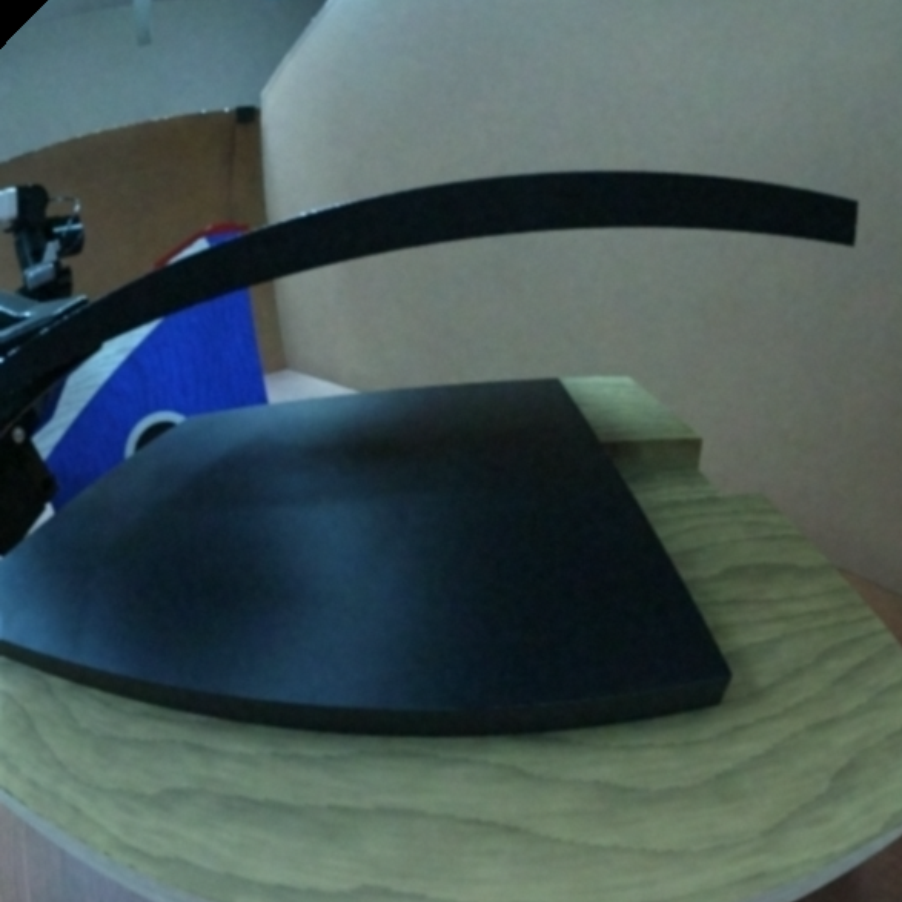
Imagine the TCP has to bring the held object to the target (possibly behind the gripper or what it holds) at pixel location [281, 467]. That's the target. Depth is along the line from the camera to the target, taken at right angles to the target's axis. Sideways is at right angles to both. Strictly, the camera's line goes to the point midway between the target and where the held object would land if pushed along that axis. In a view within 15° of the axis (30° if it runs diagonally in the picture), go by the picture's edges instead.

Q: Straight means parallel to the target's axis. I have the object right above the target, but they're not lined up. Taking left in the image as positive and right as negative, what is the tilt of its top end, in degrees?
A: 7°
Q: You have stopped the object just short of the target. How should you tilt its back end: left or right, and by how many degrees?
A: Right, 7°
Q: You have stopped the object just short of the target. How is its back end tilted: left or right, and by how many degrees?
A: Left, 7°
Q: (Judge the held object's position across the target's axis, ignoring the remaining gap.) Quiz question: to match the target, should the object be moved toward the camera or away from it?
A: Toward it
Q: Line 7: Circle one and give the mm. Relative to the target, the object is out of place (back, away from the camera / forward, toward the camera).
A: Back, away from the camera, 6.9 mm
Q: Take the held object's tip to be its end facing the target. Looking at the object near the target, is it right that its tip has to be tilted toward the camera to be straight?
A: Yes
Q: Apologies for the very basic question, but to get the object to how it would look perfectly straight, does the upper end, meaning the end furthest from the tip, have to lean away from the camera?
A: Yes
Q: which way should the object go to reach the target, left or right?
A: left
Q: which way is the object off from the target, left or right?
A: right
